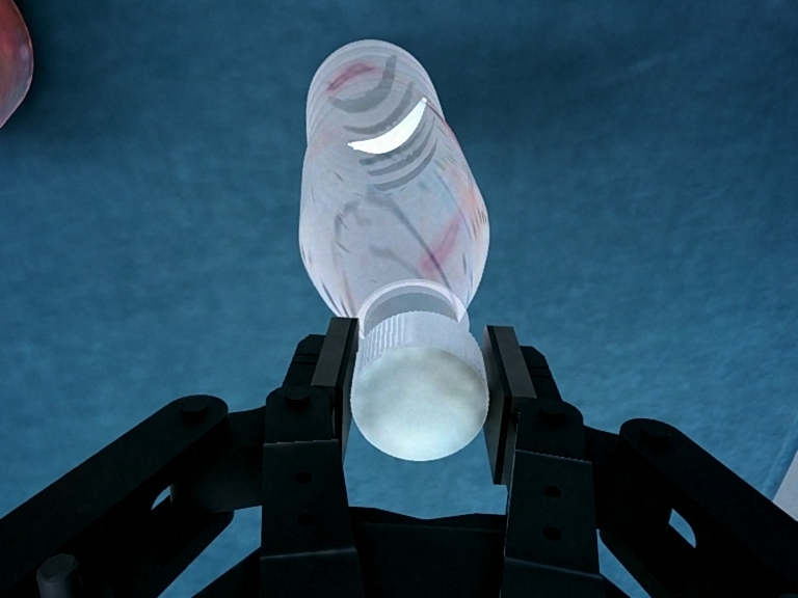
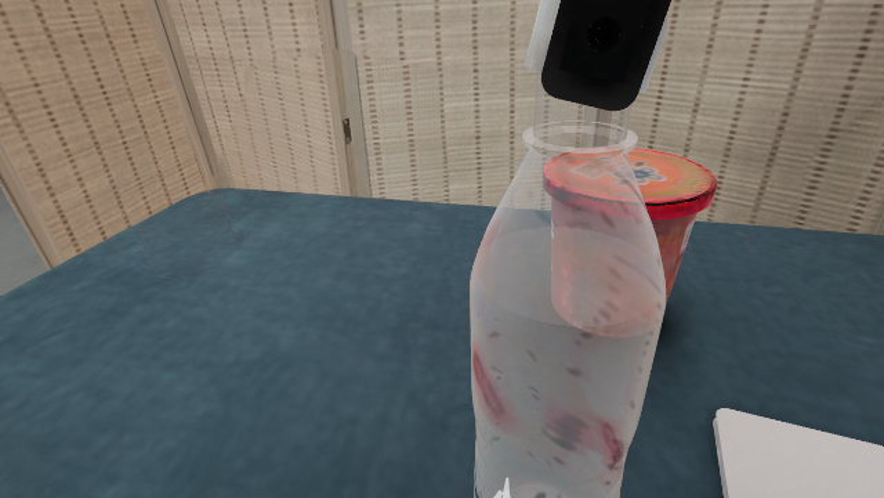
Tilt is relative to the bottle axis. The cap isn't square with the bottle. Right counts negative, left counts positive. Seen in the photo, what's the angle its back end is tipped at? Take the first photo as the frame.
5°

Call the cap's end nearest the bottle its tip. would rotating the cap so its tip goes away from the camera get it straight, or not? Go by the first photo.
no
